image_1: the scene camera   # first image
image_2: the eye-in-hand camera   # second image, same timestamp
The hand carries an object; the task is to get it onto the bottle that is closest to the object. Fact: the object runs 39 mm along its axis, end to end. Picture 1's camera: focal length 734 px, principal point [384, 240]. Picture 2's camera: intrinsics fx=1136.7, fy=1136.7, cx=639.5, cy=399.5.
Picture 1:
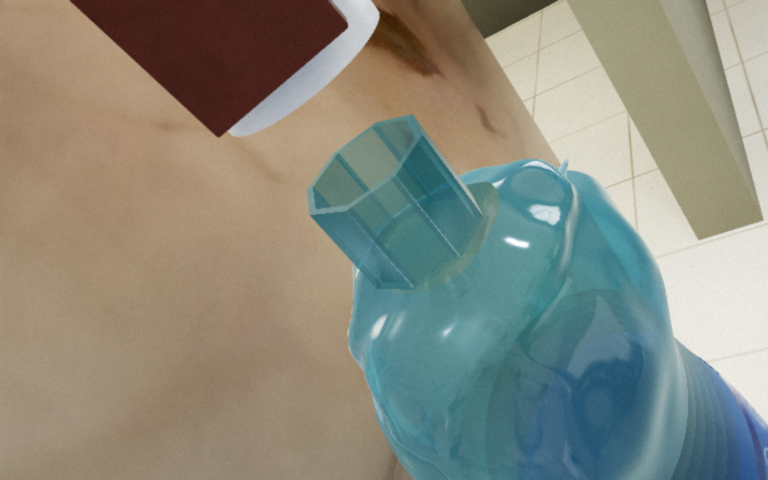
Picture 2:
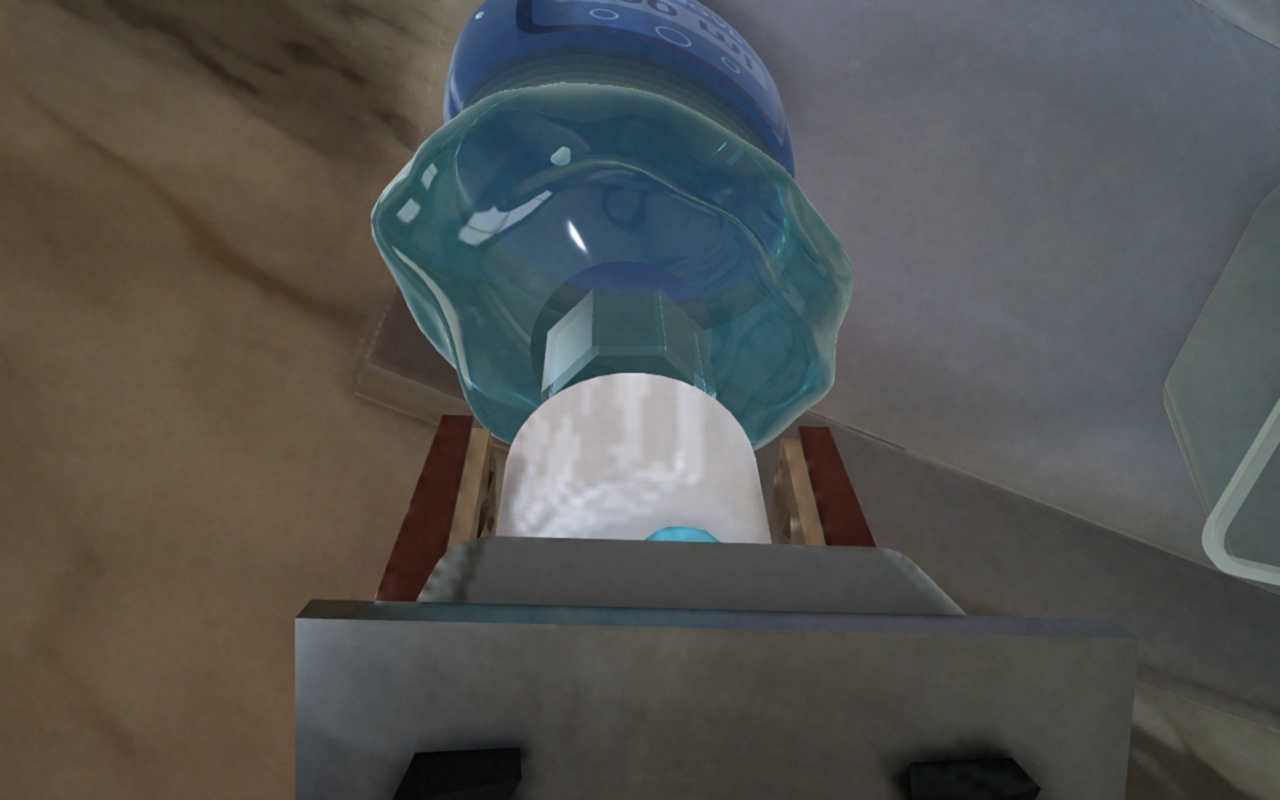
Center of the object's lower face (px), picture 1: [301, 70]
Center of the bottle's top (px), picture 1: [361, 163]
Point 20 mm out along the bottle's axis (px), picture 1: [289, 75]
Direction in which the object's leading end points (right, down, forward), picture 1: [0.58, 0.66, 0.47]
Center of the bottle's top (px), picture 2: [628, 424]
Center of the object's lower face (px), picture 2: [631, 485]
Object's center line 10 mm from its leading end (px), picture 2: [632, 533]
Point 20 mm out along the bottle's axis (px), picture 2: [631, 503]
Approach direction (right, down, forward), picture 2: [-0.03, -0.46, 0.88]
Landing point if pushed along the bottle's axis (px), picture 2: [628, 410]
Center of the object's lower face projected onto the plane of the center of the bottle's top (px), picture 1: [371, 156]

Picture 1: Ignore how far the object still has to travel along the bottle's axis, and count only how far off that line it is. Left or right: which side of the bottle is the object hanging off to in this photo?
right

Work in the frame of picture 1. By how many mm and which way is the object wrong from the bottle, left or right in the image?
2.1 mm right

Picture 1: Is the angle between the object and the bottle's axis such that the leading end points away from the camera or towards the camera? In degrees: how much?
0.5 degrees towards
